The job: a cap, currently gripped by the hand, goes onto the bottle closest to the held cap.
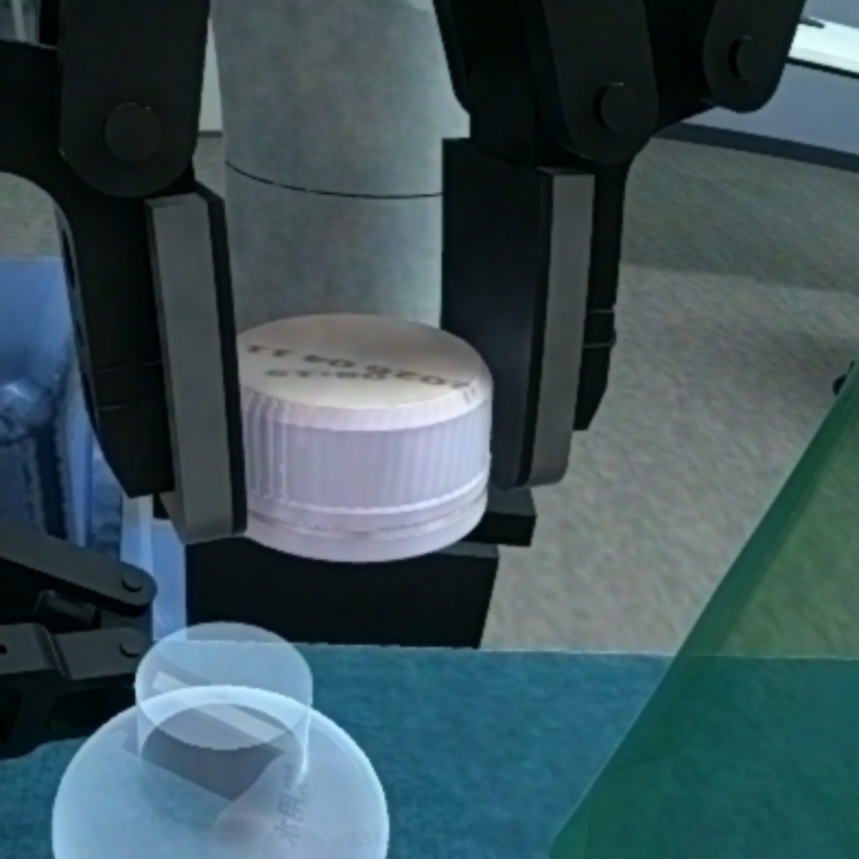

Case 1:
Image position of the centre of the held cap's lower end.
(349, 489)

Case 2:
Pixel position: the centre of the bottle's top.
(223, 681)

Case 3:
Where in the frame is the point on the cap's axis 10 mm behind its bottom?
(350, 412)

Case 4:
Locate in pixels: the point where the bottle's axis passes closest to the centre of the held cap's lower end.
(225, 486)

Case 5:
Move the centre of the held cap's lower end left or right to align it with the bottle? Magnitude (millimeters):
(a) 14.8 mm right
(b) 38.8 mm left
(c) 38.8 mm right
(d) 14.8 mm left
d

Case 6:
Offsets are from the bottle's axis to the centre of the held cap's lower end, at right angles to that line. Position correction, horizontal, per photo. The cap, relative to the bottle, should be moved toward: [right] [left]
Left

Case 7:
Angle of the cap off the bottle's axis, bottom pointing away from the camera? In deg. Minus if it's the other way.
-6.4

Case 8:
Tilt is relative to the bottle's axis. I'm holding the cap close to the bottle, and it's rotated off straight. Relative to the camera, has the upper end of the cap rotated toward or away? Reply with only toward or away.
away

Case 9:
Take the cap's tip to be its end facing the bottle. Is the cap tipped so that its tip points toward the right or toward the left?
Its tip points toward the right.

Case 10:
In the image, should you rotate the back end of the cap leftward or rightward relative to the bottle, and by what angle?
Rightward, 3.0°

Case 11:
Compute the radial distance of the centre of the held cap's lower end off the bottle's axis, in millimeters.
14.8
